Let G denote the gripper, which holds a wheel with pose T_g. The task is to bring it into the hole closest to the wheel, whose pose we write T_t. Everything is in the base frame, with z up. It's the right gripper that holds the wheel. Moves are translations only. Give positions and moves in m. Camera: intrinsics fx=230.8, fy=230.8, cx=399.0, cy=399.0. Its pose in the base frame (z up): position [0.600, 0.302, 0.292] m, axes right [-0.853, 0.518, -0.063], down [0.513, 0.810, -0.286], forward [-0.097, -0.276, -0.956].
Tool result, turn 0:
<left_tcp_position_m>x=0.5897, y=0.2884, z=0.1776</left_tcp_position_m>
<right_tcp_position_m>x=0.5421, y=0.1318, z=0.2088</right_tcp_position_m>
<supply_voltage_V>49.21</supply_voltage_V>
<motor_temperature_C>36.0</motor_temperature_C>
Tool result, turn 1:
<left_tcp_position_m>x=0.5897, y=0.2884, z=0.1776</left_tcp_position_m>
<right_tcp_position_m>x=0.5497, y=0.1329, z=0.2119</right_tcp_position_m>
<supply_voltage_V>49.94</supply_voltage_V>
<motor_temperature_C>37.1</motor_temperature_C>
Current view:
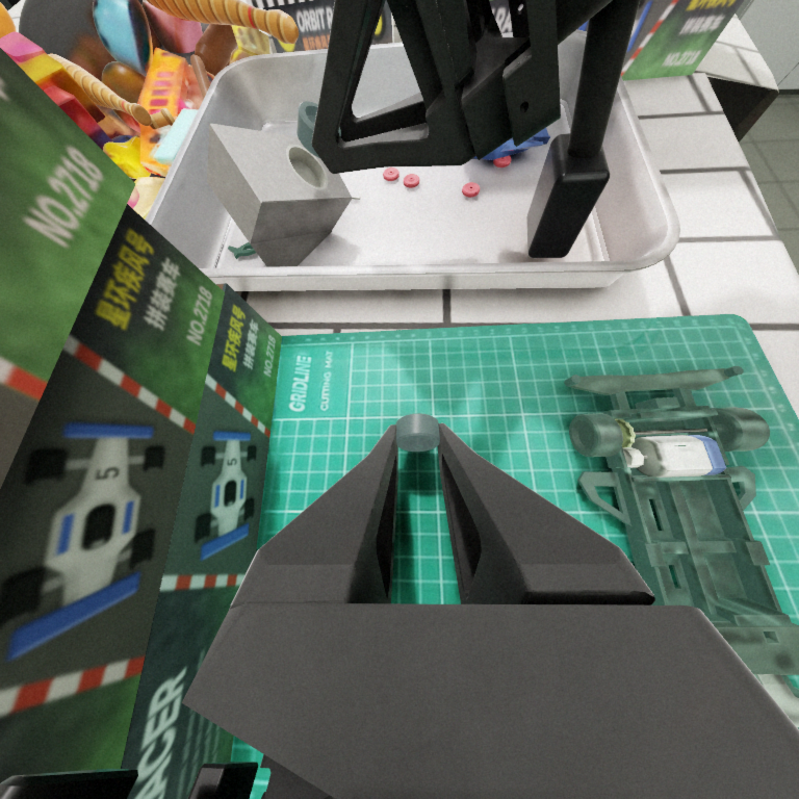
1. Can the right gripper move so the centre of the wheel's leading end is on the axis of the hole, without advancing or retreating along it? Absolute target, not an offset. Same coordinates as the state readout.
x=0.5497, y=0.1329, z=0.2119

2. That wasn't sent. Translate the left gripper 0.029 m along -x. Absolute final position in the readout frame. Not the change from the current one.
x=0.5607, y=0.2884, z=0.1776
